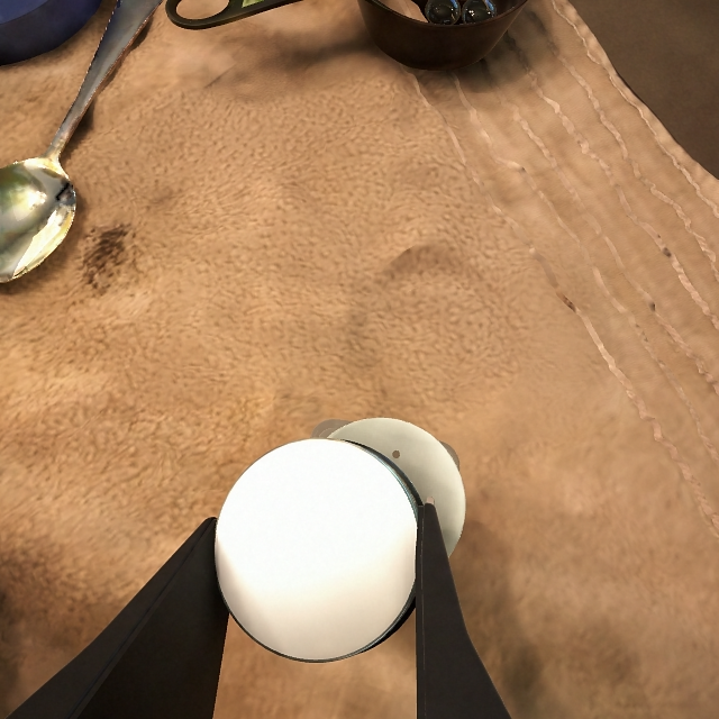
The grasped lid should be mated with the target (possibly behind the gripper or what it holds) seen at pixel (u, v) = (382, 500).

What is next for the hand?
Swing the grasped lid's back end 13.4° right, pivoting on its leading end. Move the grasped lid 13 mm right and 10 mm up in the image. Then push it straight on.
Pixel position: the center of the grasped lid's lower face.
(326, 543)
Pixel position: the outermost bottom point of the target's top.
(382, 591)
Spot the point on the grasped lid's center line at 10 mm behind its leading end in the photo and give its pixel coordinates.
(314, 545)
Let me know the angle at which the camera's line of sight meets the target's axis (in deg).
6.7°
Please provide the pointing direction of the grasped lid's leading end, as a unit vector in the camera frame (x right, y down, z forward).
[0.18, 0.26, 0.95]
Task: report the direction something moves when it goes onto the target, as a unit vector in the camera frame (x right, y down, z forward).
[-0.06, 0.29, 0.96]
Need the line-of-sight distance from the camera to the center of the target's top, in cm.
14.6 cm
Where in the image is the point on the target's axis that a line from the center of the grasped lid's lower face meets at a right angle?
(385, 497)
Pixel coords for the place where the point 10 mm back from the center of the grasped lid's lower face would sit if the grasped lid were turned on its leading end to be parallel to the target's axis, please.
(326, 543)
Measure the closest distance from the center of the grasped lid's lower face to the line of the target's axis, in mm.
16 mm
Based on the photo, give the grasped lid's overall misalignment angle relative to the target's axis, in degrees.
13.5°
